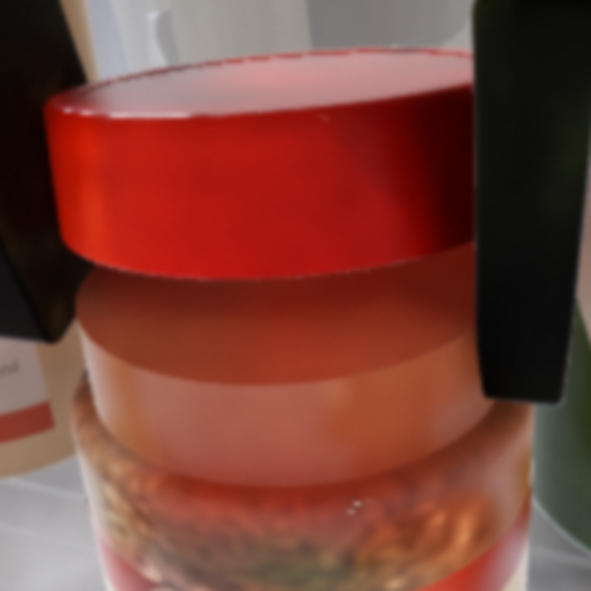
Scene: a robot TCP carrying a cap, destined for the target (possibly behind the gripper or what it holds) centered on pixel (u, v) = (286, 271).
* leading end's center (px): (286, 207)
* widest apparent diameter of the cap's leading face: 460 px
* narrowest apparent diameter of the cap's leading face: 117 px
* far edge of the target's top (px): (280, 195)
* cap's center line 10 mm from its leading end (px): (279, 104)
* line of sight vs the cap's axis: 76 degrees
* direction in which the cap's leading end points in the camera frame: [0.09, 0.93, 0.36]
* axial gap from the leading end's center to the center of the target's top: 3 mm
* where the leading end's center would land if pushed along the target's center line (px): (289, 236)
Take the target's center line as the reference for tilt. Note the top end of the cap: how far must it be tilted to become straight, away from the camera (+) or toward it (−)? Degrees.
-7°
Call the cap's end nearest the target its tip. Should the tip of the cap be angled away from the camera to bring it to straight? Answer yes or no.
yes
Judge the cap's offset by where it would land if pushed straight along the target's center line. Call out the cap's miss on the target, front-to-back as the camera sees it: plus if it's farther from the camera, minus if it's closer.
+8 mm
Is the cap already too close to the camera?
No
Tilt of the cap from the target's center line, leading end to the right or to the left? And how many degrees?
left, 1 degree
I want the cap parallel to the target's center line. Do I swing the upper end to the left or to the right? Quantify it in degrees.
left, 1 degree
